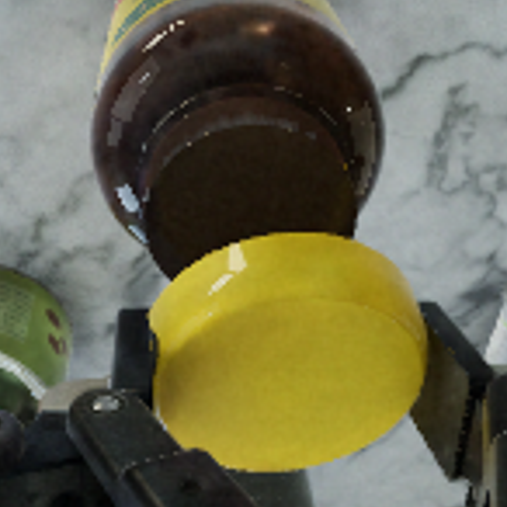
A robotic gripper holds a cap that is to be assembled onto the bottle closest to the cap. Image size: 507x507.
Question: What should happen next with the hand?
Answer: Swing the cap's rear end 7° toward the camera, pivoting on its leading end. Move the cap 2.3 mm left and 9.5 mm toward the camera. Then slide it straight on.
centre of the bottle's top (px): (251, 223)
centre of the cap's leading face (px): (281, 339)
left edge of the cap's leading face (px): (145, 362)
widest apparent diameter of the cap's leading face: 277 px
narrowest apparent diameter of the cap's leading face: 188 px
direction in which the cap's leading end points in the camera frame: [-0.03, -0.62, 0.78]
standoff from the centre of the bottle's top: 30.4 mm
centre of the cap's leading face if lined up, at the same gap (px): (264, 304)
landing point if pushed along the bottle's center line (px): (267, 255)
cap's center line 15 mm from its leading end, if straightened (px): (290, 389)
